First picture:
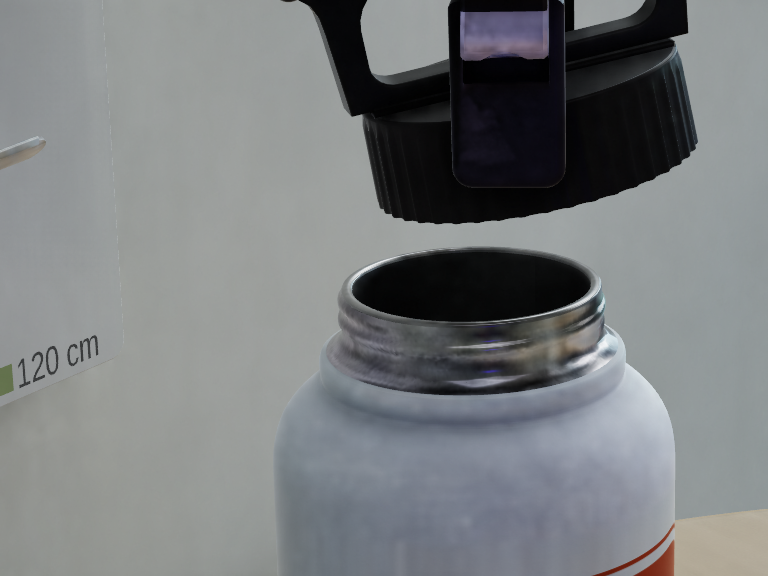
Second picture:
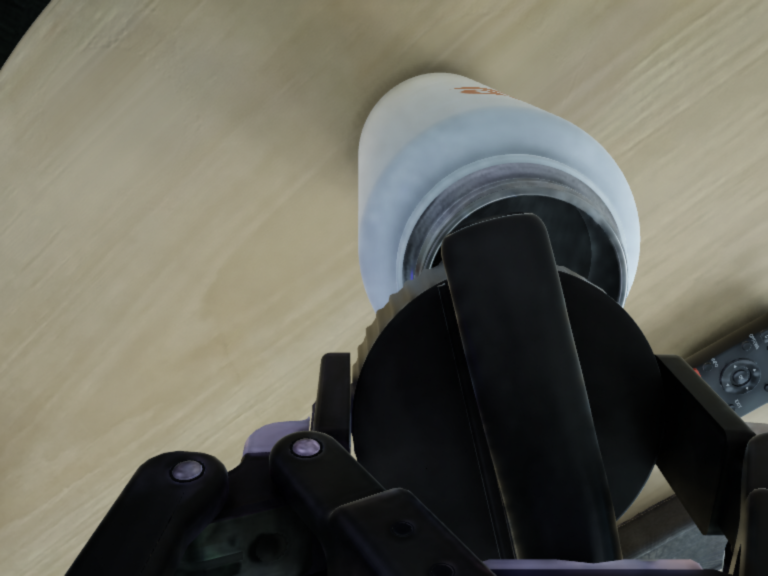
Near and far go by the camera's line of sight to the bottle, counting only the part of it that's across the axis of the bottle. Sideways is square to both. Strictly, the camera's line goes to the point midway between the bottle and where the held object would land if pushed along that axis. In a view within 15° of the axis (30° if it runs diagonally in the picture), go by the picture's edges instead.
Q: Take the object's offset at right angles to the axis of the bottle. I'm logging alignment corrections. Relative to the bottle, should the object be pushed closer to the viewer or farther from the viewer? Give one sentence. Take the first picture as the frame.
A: It should be pushed farther from the viewer.

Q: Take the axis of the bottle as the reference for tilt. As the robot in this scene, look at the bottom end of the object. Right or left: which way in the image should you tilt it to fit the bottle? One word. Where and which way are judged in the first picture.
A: left

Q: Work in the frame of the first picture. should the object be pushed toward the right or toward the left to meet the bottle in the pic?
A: toward the left
